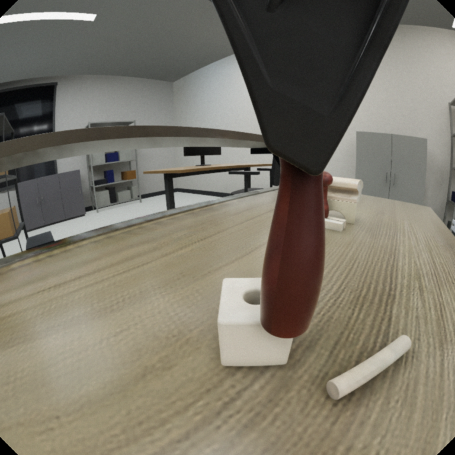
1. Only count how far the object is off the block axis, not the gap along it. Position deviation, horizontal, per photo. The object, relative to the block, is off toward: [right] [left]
Right
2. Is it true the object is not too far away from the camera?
Yes
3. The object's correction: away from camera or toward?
Away from the camera.
